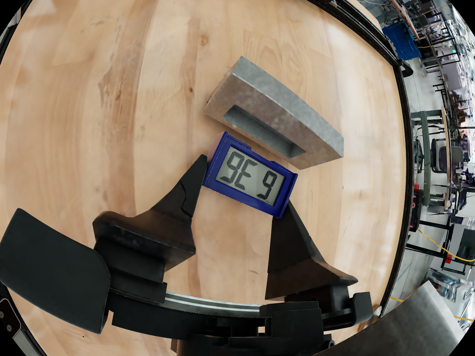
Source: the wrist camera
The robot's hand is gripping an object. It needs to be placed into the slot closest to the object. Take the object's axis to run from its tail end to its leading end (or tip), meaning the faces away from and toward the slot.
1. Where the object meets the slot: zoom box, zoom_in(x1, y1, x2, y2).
zoom_in(180, 40, 350, 210)
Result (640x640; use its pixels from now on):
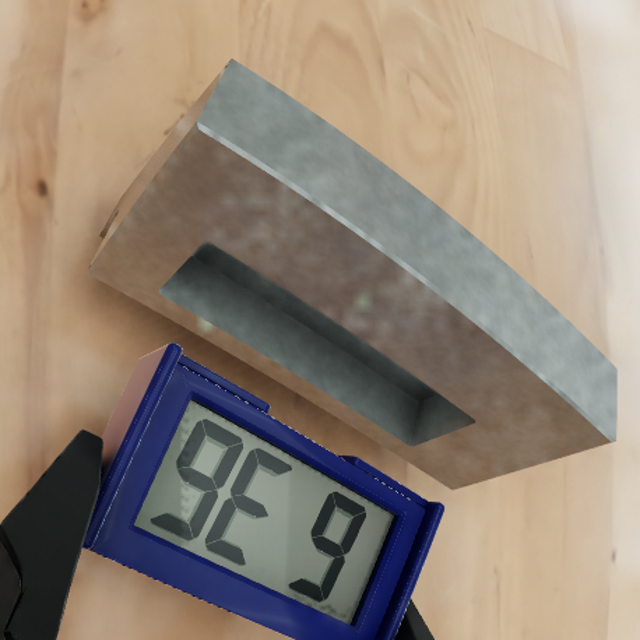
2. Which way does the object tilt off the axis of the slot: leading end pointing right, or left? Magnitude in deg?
right, 7°
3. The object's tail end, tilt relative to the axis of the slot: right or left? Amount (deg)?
left, 7°
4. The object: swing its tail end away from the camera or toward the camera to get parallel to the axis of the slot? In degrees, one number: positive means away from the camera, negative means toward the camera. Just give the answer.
-13
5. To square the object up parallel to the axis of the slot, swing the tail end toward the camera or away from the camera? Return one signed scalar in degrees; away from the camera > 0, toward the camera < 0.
-13
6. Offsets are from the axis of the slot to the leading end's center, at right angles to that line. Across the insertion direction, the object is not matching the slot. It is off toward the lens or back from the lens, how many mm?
Back from the lens, 1.8 mm.
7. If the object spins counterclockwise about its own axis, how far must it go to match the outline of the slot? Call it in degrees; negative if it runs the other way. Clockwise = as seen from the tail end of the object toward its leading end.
1
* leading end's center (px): [301, 432]
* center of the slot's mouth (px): [324, 356]
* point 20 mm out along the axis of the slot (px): [300, 447]
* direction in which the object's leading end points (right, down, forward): [0.40, -0.91, 0.11]
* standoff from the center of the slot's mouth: 16.0 mm
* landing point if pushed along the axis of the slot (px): [321, 361]
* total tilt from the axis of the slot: 15°
